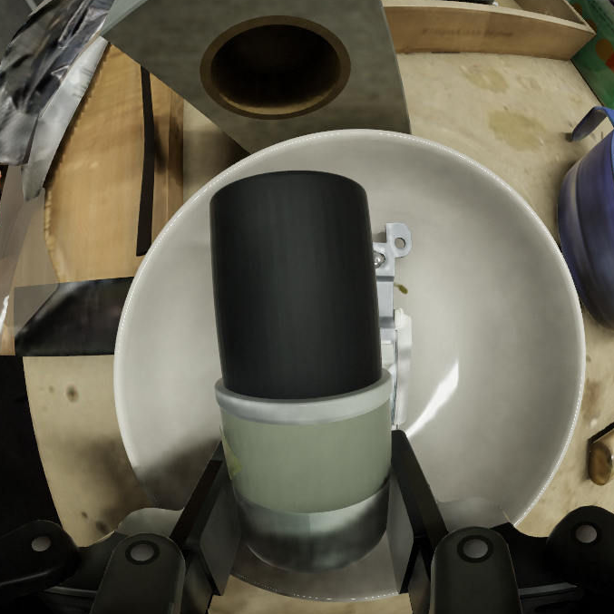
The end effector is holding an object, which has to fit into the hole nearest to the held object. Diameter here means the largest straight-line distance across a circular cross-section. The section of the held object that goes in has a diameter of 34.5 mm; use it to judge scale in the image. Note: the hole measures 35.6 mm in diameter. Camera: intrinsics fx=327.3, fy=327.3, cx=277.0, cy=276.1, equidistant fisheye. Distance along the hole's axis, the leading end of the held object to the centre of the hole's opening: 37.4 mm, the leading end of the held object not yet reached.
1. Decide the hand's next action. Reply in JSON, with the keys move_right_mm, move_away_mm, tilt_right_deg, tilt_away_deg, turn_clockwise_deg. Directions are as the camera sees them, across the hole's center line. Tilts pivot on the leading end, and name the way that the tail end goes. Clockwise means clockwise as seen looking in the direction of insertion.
{"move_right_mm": 0.2, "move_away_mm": 0.2, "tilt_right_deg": 0, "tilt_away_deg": -8, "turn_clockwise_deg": 0}
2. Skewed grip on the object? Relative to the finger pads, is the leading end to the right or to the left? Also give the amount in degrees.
0°
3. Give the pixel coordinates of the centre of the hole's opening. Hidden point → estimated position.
(276, 75)
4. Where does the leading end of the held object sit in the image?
(287, 195)
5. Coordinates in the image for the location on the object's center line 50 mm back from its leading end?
(305, 421)
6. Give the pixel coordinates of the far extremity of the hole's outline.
(280, 114)
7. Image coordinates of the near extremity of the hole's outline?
(270, 24)
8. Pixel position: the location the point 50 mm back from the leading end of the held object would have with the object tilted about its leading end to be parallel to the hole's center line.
(305, 433)
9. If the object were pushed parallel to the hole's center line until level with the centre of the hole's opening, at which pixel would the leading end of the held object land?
(275, 74)
